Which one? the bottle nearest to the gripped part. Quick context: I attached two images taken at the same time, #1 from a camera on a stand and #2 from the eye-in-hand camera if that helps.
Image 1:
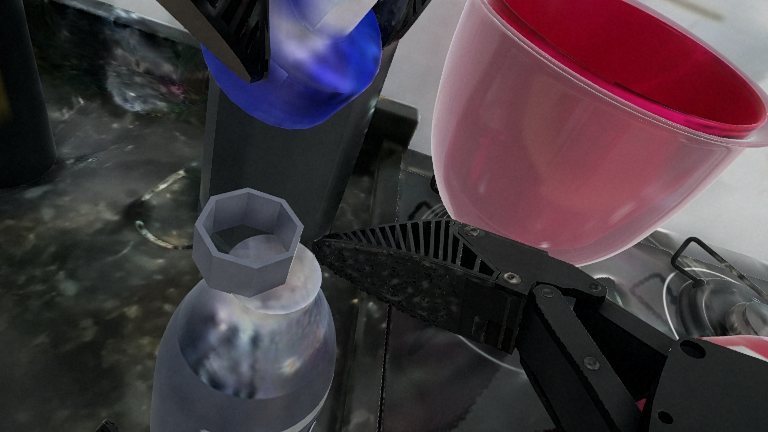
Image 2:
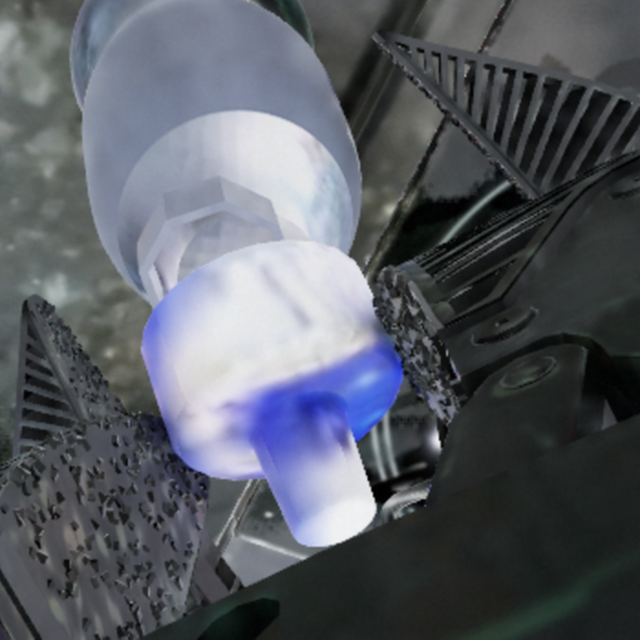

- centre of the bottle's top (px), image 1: (251, 225)
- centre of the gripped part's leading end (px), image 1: (276, 58)
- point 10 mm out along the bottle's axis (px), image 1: (257, 195)
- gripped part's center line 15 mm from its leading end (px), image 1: (316, 14)
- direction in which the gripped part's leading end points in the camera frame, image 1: [-0.61, 0.25, 0.75]
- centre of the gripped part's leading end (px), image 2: (253, 318)
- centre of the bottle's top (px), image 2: (218, 275)
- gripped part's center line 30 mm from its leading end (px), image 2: (333, 518)
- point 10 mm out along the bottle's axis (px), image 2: (224, 301)
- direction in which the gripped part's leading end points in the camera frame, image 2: [-0.30, -0.74, 0.60]
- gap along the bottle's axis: 38 mm
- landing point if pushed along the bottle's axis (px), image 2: (228, 215)
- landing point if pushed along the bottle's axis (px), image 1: (251, 194)
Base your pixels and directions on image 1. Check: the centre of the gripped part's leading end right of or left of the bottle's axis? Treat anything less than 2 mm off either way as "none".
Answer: none
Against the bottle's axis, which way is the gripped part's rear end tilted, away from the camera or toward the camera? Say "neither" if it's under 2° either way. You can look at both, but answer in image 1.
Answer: toward
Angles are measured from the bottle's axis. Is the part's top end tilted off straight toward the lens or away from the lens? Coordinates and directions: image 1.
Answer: Toward the lens, 23 degrees.
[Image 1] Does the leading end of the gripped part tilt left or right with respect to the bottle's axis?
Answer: left
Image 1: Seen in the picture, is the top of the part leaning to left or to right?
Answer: right
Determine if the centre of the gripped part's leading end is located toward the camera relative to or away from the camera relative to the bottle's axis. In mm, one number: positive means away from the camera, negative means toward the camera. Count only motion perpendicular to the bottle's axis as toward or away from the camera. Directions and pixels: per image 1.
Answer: +10
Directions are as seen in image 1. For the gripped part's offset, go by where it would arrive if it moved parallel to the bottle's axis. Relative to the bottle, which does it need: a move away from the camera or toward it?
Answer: toward
